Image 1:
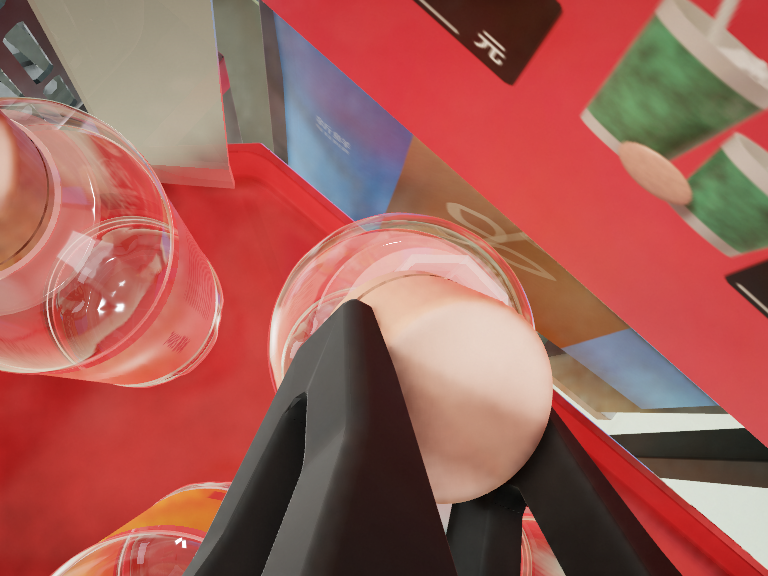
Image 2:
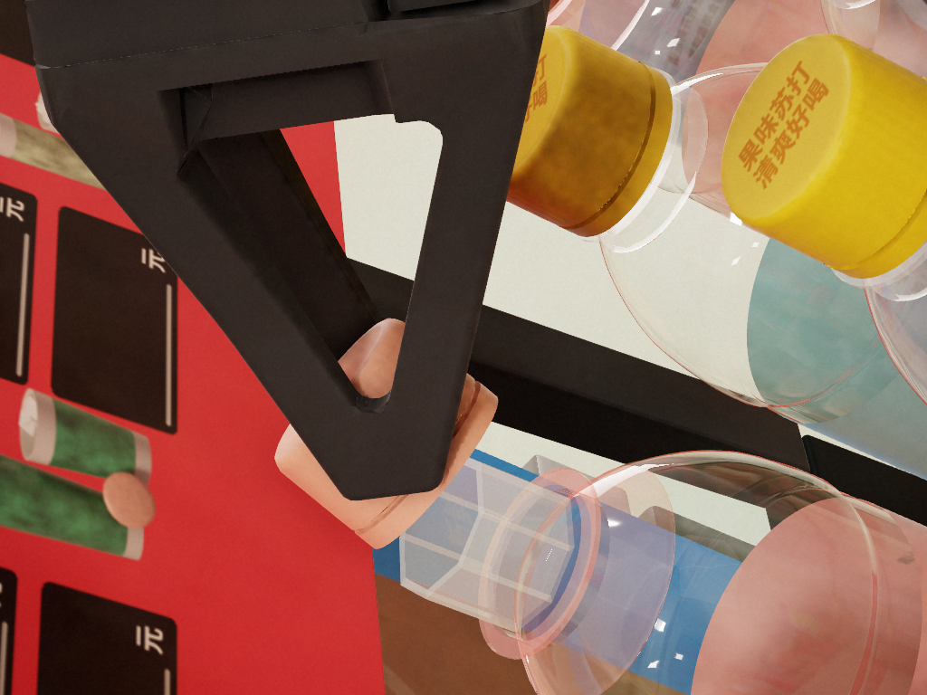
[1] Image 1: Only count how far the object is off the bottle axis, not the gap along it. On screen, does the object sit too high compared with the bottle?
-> No
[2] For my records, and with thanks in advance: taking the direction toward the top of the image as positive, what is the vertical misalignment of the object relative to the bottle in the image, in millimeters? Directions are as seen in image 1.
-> -7 mm
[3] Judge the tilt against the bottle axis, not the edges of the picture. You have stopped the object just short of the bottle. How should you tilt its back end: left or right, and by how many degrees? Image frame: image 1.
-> Left, 16°
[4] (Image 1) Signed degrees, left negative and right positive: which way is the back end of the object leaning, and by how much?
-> +16°
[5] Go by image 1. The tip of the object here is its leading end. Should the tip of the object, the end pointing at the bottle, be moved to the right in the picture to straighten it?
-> Yes
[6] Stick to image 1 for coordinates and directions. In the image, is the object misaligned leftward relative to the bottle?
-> Yes
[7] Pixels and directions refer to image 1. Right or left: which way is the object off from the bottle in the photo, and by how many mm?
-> Left, 7 mm
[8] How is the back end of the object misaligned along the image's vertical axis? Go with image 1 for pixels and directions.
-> Tilted down
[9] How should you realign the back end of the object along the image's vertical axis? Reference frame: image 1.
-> Tilt it up
